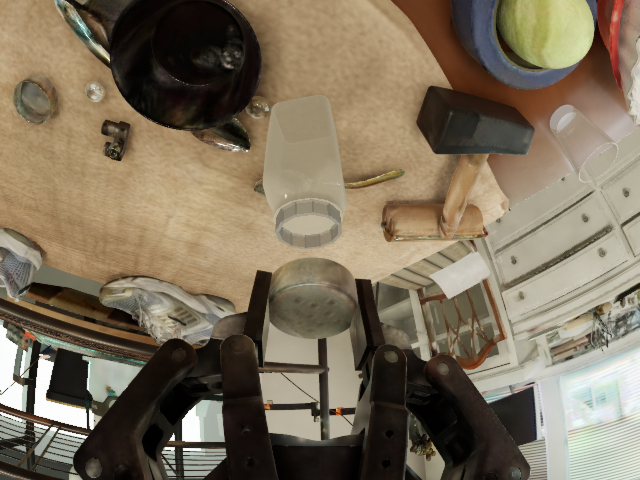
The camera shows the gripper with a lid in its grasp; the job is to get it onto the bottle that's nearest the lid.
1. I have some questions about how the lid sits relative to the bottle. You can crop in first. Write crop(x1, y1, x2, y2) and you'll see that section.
crop(250, 180, 430, 360)
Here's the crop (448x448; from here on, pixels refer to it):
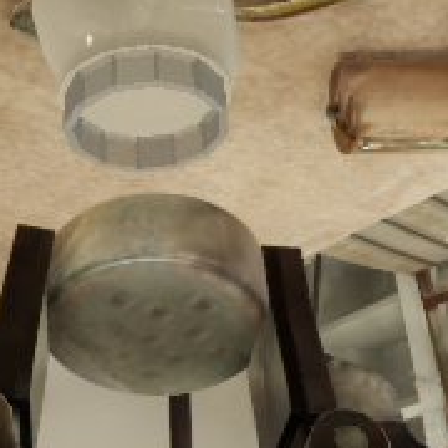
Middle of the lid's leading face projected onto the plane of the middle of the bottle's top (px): x=146, y=127
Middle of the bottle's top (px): x=147, y=131
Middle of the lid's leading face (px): x=154, y=270
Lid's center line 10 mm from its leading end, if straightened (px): x=157, y=321
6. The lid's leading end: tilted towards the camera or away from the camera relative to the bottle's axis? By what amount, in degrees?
22° away
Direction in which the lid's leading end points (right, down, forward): [-0.02, -0.59, 0.80]
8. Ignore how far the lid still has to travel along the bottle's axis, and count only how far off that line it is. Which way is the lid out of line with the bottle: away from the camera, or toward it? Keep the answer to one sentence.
It is out of line toward the camera.
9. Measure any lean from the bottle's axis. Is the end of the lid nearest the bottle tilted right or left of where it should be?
right
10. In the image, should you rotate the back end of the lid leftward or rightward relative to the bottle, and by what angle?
Rightward, 3°
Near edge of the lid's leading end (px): x=152, y=186
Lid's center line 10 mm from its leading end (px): x=154, y=311
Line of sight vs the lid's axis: 46°
